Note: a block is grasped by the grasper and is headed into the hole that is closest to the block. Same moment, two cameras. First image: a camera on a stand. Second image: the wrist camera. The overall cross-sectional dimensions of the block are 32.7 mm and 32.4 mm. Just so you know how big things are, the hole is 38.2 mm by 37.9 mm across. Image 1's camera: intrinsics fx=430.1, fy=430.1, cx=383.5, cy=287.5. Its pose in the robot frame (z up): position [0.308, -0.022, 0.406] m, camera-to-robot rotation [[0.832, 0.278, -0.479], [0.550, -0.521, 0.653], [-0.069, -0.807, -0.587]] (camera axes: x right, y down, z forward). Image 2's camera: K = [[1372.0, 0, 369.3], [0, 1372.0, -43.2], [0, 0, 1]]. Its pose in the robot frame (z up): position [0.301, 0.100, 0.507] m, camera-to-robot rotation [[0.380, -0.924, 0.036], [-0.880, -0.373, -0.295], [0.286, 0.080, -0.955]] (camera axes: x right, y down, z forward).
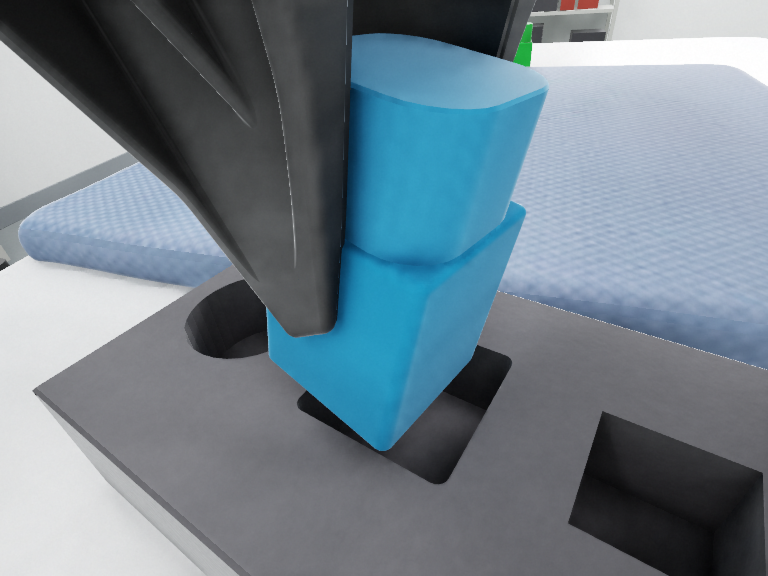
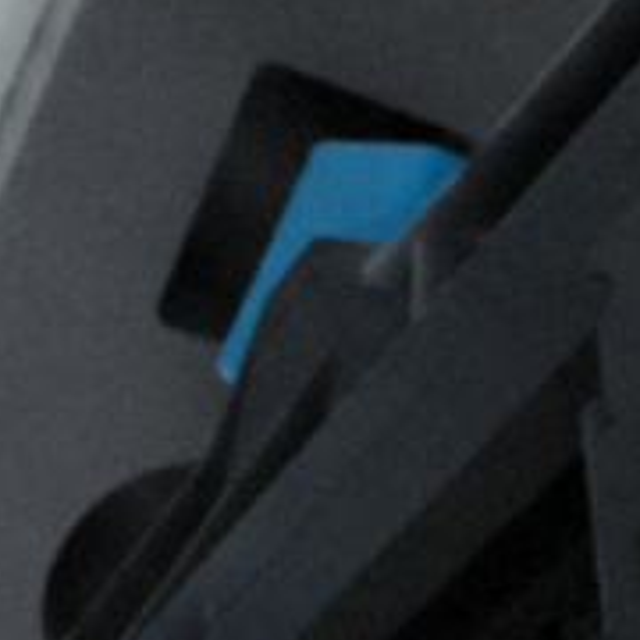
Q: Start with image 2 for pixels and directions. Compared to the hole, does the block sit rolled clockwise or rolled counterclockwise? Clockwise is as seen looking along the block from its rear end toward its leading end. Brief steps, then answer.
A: Across its leading end, its midline runs from (323, 422) to (423, 188)
Matched to the hole, that would run from (335, 426) to (412, 183)
So it's rolled about 6° clockwise
So: Clockwise
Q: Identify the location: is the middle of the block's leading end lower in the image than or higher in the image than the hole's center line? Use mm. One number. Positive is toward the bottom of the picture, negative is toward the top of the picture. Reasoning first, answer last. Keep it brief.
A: Leading end at (374, 302), hole at (333, 233)
Gap along the axis ≈ 10.5 mm
Pushed straight in, it lands at (352, 278)
Its miss has a component of 46.8 px toward the bottom of the picture
Scale that way ≈ 7.11 px/mm
Offset = 46.8 / 7.11 = 6.6 mm
So: 6.6
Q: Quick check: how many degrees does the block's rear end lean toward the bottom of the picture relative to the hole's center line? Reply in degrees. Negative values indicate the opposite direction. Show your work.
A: Leading end at (374, 302)
10 mm back along its center line: (402, 311)
If it were straight, that would be at (398, 328)
The difference has a component of 16.2 px toward the top of the picture
At about 7.87 px/mm, that's 16.2 / 7.87 = 2.1 mm
Its rear end leans asin(2.1 / 10) = 12° that way, so its leading end points toward the bottom of the picture
So: -12
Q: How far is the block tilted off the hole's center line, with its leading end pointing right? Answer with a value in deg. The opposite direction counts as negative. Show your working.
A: Leading end at (374, 302)
10 mm back along its center line: (402, 311)
If it were straight, that would be at (398, 328)
The difference has a component of 4.5 px right
At about 7.73 px/mm, that's 4.5 / 7.73 = 0.6 mm
Its rear end leans asin(0.6 / 10) = 3° that way, so its leading end points left
So: -3
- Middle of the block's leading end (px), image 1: (373, 355)
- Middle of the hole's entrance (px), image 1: (407, 381)
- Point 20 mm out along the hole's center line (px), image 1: (403, 315)
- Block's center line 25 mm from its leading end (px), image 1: (389, 265)
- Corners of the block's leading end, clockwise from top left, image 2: (318, 135), (524, 239), (431, 470), (211, 372)
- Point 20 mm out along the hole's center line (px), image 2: (375, 277)
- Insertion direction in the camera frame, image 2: [-0.29, -0.08, 0.95]
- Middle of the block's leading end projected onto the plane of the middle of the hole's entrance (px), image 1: (377, 388)
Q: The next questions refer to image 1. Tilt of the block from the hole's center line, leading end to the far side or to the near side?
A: Far side
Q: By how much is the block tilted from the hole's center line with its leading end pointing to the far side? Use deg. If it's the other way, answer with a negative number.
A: 6
